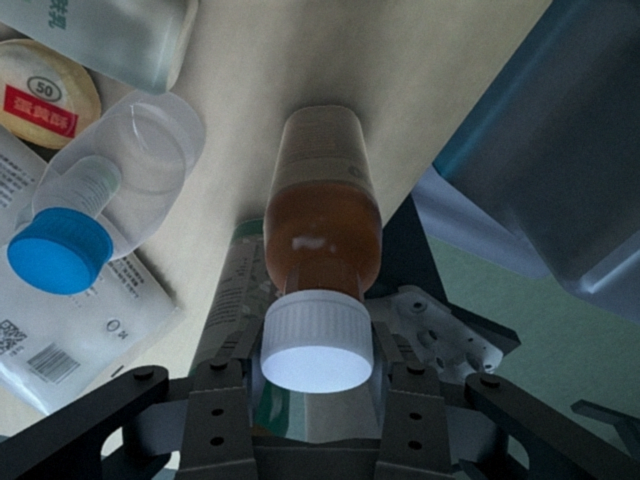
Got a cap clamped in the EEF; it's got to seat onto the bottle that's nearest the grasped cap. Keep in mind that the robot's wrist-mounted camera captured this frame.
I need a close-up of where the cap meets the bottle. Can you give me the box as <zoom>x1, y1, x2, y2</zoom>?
<zoom>220, 230, 410, 420</zoom>
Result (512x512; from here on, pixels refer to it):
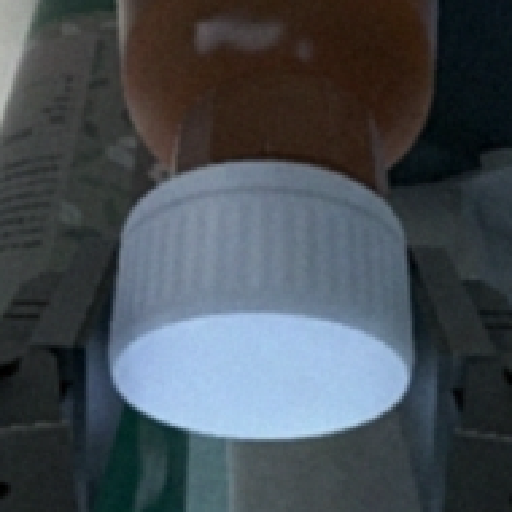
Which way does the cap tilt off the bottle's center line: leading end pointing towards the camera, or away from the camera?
towards
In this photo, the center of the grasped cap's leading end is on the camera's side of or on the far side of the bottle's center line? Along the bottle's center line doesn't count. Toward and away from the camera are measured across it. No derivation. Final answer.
camera's side
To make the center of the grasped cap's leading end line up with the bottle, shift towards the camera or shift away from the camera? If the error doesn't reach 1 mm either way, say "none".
away
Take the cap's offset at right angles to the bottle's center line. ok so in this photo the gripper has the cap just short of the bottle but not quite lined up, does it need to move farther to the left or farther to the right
farther to the right
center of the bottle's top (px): [278, 232]
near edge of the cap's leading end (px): [262, 155]
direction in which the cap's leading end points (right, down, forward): [0.01, -0.74, 0.67]
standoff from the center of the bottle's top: 6 mm
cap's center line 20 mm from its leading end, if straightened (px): [262, 361]
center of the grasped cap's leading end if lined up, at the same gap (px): [278, 263]
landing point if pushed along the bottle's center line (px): [263, 206]
